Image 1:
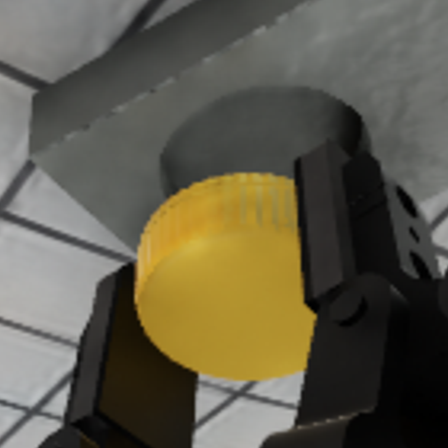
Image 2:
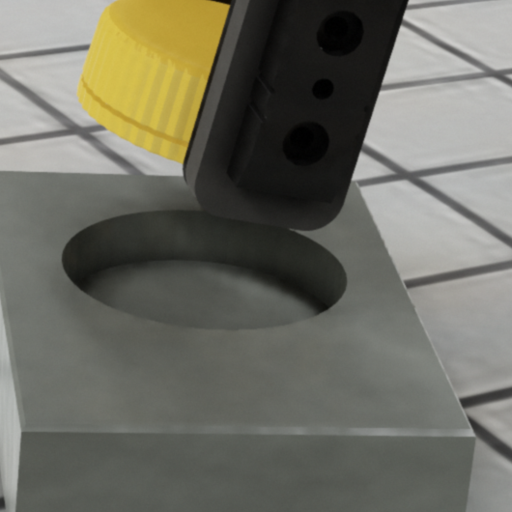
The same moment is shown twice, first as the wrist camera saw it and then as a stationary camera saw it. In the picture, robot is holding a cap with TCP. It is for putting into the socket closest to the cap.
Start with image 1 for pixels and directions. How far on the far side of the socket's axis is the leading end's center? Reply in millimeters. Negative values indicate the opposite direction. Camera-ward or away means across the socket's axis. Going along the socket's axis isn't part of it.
3.0
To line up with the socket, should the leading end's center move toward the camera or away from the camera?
Toward
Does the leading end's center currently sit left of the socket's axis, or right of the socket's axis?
Left
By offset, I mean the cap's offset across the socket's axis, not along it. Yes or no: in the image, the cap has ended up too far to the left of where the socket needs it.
Yes
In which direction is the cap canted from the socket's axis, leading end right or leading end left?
Right
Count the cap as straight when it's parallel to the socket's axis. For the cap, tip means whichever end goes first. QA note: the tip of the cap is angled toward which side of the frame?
Right
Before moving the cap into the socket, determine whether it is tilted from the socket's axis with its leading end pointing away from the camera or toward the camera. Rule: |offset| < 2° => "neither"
Away
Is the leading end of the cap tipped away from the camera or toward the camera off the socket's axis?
Away
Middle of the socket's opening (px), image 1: (266, 168)
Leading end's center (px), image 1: (249, 259)
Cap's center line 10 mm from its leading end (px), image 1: (249, 297)
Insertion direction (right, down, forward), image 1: [-0.10, -0.56, 0.82]
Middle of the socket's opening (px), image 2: (204, 267)
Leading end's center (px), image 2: (208, 127)
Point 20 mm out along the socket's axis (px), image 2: (217, 139)
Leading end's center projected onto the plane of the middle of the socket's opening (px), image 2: (197, 247)
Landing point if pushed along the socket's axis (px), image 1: (236, 184)
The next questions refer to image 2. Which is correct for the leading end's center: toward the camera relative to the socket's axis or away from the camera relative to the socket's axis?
Away
